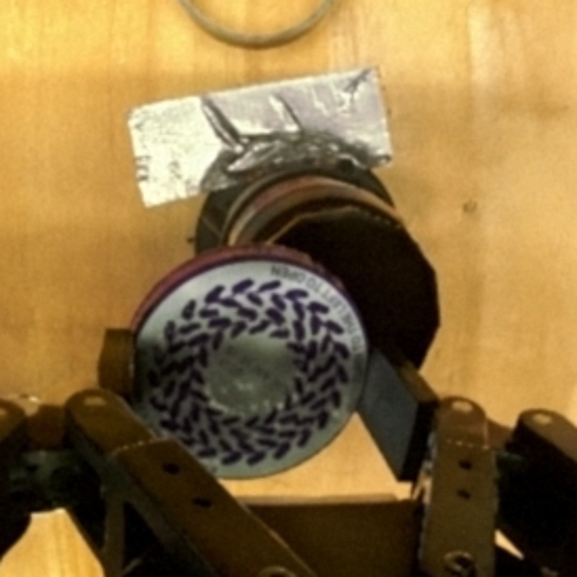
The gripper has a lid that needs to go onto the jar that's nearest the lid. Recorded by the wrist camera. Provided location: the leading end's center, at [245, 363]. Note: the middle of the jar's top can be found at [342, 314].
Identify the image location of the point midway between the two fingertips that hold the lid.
[244, 358]
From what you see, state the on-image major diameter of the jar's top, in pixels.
206
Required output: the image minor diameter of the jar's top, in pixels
195
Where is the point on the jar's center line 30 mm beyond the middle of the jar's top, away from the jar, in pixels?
[360, 345]
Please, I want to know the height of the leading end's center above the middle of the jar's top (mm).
14
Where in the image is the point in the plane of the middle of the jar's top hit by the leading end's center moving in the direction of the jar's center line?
[245, 348]
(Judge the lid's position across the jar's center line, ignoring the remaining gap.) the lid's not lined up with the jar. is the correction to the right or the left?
to the right
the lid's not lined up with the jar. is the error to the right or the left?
to the left
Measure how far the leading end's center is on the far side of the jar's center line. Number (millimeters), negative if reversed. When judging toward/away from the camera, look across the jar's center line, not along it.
2
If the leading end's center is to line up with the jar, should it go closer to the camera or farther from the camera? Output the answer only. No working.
Closer
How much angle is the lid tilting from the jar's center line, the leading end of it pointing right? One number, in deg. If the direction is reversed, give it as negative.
-7.6
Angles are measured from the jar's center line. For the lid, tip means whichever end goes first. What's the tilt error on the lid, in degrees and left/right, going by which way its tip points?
7.6° left
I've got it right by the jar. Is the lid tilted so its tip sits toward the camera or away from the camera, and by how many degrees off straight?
Tip toward the camera, 8.9°
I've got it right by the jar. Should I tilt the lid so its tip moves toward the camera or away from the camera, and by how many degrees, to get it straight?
Tip away from the camera, 8.9°
